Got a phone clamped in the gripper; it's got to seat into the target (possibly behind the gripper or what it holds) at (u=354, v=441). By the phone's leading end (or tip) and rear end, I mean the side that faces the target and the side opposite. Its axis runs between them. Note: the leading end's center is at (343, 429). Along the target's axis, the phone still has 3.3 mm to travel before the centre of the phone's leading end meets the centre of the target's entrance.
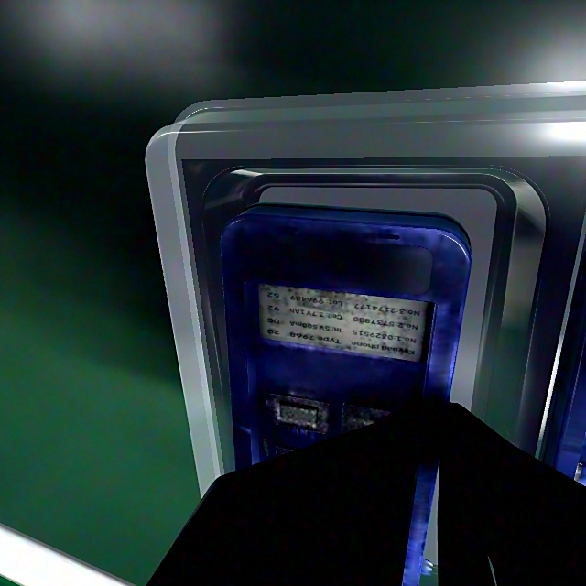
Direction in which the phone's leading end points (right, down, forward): [0.28, -0.38, 0.88]
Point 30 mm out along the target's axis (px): (331, 525)
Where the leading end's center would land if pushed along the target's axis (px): (345, 421)

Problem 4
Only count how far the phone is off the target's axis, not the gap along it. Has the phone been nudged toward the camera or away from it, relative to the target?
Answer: Toward it

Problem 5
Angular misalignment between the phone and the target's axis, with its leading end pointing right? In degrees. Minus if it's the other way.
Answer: -1

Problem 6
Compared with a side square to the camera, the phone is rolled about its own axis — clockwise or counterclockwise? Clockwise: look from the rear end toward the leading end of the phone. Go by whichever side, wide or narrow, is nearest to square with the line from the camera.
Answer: Counterclockwise

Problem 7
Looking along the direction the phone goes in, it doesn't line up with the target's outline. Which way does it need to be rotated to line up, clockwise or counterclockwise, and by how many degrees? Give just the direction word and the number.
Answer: counterclockwise 3

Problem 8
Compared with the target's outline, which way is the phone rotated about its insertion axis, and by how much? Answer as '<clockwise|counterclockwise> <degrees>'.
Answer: clockwise 3

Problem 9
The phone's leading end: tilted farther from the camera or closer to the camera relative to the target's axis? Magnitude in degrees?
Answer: Farther, 1°

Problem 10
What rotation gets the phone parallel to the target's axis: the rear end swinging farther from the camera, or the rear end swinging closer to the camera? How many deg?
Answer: Farther, 1°
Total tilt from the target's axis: 1°
